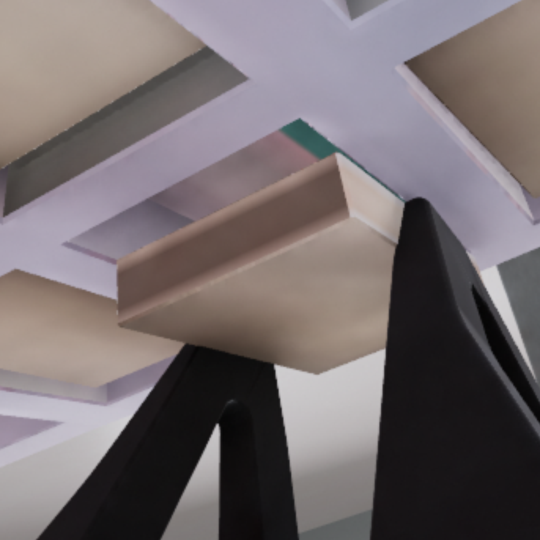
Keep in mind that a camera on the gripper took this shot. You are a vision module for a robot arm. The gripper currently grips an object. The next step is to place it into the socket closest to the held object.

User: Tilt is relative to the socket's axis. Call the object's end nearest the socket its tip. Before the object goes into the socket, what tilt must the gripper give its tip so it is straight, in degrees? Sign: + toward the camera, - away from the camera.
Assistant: -2°
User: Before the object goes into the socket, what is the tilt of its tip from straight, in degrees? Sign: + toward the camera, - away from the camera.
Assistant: +2°
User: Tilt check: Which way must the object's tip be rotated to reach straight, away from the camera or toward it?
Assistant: The tip must be rotated 2° away from the camera.
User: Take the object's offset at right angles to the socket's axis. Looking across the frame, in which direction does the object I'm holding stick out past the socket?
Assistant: To the right.
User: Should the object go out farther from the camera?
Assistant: No
